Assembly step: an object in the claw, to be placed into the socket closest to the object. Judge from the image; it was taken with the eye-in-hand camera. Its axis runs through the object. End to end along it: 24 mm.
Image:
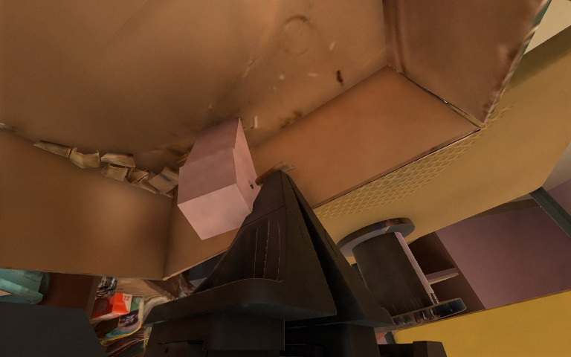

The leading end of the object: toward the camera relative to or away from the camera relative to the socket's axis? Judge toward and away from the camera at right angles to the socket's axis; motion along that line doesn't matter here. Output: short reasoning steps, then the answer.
Leading end at x=256, y=182, socket at x=250, y=184
Gap along the axis ≈ 1.5 mm
Pushed straight in, it lands at x=253, y=183
Its miss has a component of 3.2 px away from the camera
Scale that way ≈ 0.44 px/mm
Offset = 3.2 / 0.44 = 7.3 mm
Answer: away

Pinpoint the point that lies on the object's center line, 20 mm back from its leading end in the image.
x=287, y=167

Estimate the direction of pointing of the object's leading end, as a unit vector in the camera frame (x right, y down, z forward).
[-0.87, 0.43, 0.23]

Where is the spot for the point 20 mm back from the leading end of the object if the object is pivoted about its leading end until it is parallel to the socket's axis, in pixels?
x=289, y=170
